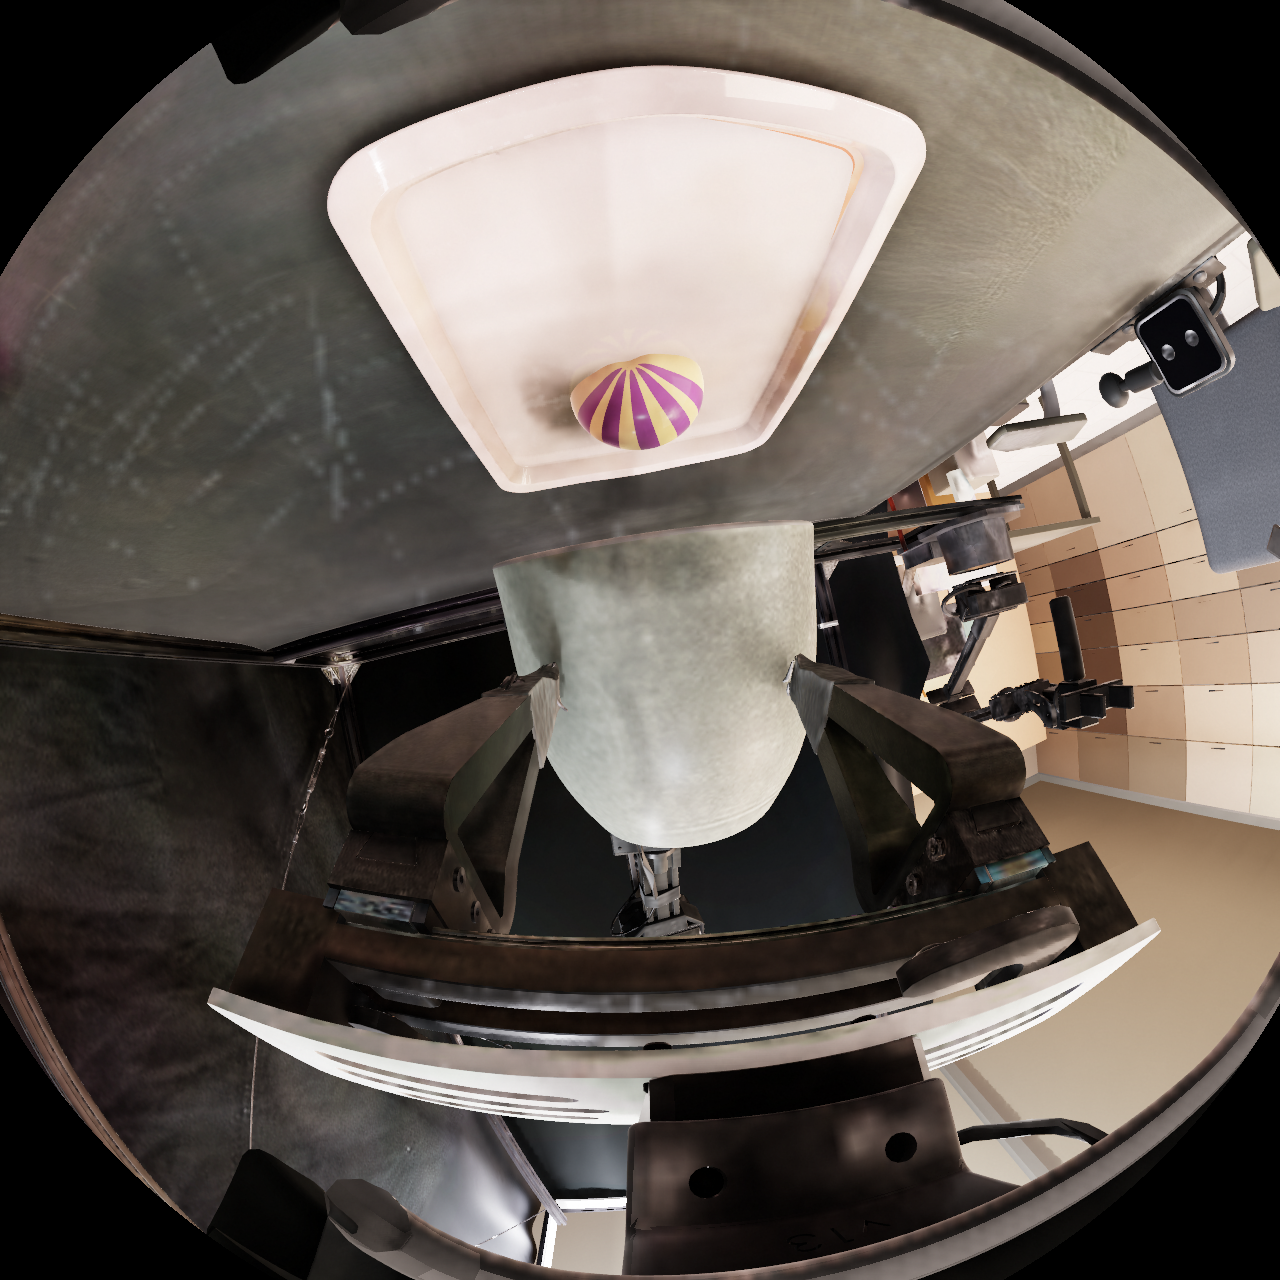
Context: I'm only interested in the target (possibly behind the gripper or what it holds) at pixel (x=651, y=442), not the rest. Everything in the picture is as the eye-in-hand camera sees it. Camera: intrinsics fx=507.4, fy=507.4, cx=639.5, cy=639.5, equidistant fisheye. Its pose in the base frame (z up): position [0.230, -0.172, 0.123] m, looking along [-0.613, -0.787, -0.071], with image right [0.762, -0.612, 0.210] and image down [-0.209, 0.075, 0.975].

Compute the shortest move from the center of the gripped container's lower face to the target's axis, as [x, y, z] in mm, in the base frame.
[8.1, -2.3, 0.0]
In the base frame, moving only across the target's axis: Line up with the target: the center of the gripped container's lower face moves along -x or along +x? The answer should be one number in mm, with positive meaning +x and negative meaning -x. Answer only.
+8.1
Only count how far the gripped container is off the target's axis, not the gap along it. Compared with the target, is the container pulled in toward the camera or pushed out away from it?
Pushed out
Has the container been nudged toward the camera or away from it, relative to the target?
Away from it
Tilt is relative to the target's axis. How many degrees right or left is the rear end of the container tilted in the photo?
6° left.
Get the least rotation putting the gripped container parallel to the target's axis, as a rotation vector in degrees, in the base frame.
[-7, 11, 0]
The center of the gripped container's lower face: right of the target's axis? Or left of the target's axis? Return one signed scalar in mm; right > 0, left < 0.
-8.1
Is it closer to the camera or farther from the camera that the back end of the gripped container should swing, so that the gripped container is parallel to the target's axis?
Closer
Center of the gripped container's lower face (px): (653, 540)
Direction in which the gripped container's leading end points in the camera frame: [-0.13, -0.98, -0.14]
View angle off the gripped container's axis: 87 degrees
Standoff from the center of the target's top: 40.1 mm
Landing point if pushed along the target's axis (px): (632, 449)
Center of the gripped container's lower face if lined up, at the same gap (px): (673, 533)
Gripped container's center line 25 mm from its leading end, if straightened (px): (667, 601)
